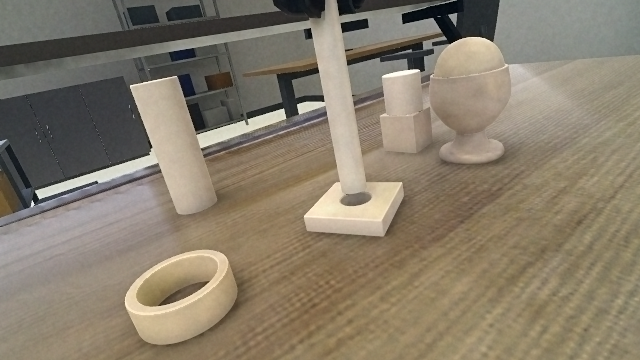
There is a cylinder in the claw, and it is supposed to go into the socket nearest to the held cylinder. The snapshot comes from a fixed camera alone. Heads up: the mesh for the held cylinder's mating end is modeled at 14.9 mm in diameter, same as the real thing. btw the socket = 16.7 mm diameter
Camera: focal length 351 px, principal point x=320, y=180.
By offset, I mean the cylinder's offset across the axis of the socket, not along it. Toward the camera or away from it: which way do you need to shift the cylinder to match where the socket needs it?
Toward
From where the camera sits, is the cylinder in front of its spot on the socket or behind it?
behind
